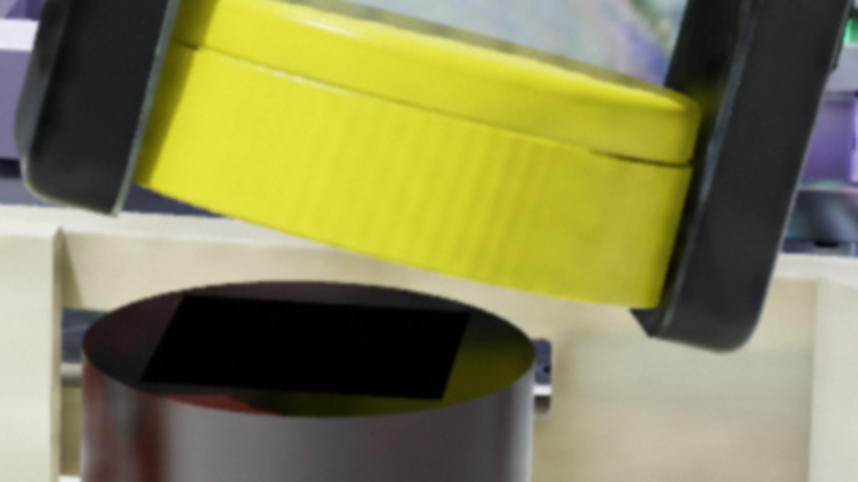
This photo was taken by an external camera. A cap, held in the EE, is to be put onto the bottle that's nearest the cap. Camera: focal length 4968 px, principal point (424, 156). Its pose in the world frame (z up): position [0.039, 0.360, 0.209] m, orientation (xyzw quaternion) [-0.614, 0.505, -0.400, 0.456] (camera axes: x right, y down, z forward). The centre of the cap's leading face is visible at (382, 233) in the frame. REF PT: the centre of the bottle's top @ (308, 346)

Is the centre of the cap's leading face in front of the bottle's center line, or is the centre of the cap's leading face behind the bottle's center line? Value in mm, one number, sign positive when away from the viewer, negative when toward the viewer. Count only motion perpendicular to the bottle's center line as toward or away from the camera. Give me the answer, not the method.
-2
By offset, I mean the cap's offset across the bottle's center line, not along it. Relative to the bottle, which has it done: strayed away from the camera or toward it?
toward
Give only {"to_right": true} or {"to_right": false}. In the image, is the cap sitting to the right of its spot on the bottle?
{"to_right": true}
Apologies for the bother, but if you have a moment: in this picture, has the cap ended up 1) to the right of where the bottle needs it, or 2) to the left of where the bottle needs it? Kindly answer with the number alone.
1
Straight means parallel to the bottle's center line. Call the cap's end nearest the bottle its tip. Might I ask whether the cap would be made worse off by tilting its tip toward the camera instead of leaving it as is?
Yes
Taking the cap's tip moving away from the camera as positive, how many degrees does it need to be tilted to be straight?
11°
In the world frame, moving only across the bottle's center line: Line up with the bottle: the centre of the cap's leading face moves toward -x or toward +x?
+x
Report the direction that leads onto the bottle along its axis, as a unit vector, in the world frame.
[0.00, 0.00, -1.00]
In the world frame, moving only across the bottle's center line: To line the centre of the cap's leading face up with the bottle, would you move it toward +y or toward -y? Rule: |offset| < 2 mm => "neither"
+y
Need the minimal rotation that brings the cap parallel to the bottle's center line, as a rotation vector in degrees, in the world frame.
[-11, -13, 0]
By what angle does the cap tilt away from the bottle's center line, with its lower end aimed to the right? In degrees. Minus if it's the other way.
-13
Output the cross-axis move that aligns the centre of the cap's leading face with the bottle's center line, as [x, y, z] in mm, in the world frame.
[1.0, 5.2, 0.0]
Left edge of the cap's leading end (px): (103, 163)
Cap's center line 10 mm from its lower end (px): (417, 95)
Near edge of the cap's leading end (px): (396, 264)
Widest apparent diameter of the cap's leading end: 573 px
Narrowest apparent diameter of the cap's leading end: 50 px
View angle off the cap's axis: 85°
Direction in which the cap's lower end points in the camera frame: [-0.25, 0.97, 0.07]
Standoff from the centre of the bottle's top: 9 mm
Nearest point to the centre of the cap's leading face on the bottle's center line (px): (312, 224)
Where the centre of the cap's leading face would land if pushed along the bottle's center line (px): (378, 356)
